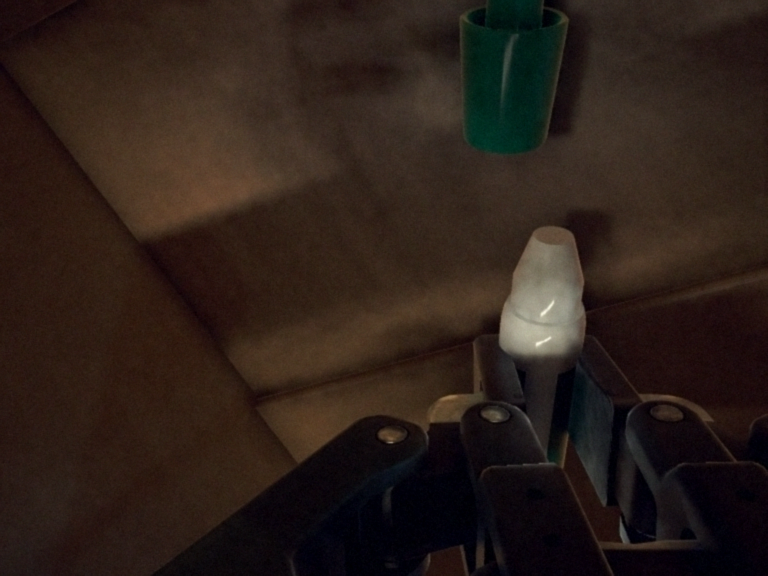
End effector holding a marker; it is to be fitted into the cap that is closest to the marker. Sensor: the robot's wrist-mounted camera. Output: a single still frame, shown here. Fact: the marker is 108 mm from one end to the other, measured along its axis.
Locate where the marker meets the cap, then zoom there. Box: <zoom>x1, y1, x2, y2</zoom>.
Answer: <zoom>368, 50, 768, 450</zoom>
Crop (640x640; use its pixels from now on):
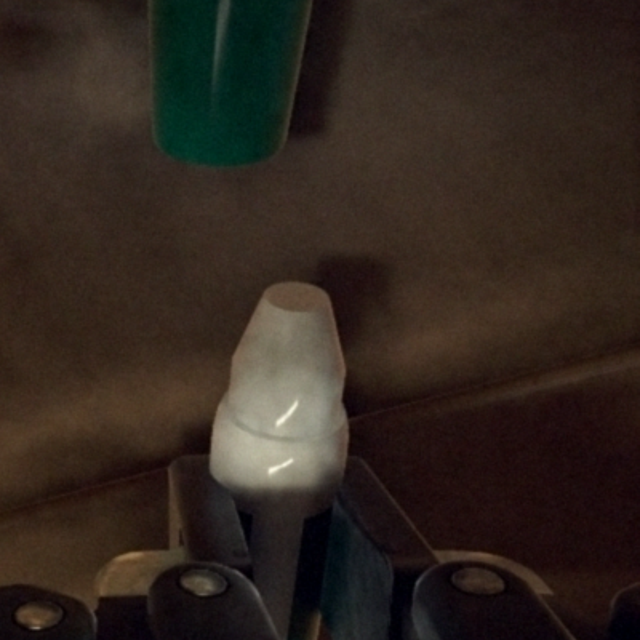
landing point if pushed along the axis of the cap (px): [312, 170]
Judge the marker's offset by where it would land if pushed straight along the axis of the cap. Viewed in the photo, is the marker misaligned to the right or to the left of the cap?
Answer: Right
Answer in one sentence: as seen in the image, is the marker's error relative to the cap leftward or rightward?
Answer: Its error is rightward.
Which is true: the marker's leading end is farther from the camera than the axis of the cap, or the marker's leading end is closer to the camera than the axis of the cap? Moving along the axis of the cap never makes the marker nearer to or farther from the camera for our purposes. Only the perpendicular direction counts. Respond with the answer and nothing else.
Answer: closer
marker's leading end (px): [296, 296]
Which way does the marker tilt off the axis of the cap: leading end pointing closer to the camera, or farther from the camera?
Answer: farther
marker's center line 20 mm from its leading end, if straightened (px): [280, 424]
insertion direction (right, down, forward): [-0.02, -0.82, -0.57]
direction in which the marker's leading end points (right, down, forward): [-0.02, -0.85, -0.53]
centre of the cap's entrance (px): [218, 139]
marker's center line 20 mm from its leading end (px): [280, 428]
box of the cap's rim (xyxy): [158, 116, 279, 164]
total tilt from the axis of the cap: 3°
